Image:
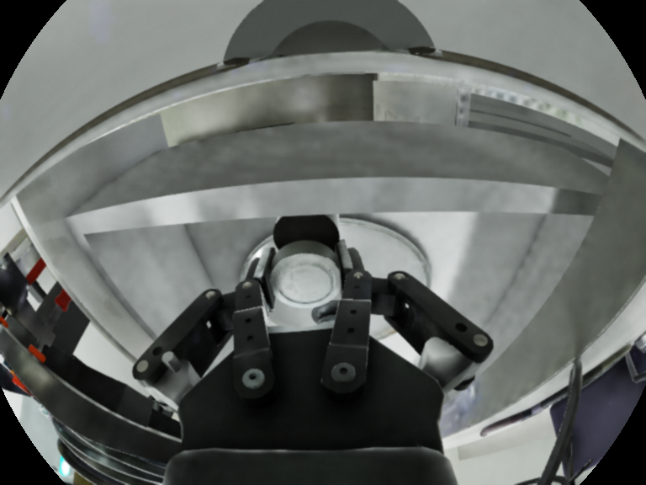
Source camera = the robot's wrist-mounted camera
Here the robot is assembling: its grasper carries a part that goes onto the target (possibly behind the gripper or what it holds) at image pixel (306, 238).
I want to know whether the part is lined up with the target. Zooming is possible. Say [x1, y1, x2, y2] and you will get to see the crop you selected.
[220, 200, 370, 350]
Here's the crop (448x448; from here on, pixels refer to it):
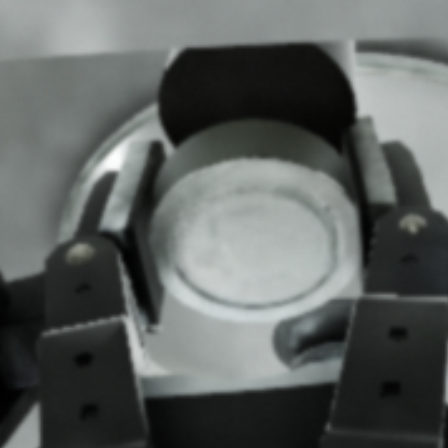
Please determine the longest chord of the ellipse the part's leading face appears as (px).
203 px
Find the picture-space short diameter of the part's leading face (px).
158 px
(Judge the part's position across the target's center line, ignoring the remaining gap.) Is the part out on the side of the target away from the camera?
Yes
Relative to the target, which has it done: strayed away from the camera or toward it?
away
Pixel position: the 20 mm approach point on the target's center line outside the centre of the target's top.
(246, 181)
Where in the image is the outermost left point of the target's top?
(156, 100)
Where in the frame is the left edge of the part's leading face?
(152, 197)
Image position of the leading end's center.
(254, 205)
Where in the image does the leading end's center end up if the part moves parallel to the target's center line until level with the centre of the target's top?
(259, 164)
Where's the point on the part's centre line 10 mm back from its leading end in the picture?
(255, 239)
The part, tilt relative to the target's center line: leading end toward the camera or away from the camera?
Away
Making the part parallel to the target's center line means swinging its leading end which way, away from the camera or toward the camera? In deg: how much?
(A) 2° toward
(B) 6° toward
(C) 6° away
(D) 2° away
B
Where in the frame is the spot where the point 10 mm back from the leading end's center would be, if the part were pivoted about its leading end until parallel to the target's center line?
(249, 242)
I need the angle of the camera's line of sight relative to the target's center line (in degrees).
37°
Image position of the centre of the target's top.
(256, 114)
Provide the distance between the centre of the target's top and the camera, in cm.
14.5 cm
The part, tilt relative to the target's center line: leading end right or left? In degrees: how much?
Left, 6°
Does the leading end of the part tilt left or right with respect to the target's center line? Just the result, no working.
Left
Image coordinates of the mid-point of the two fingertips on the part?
(254, 161)
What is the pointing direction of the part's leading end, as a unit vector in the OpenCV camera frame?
[-0.08, -0.54, 0.84]
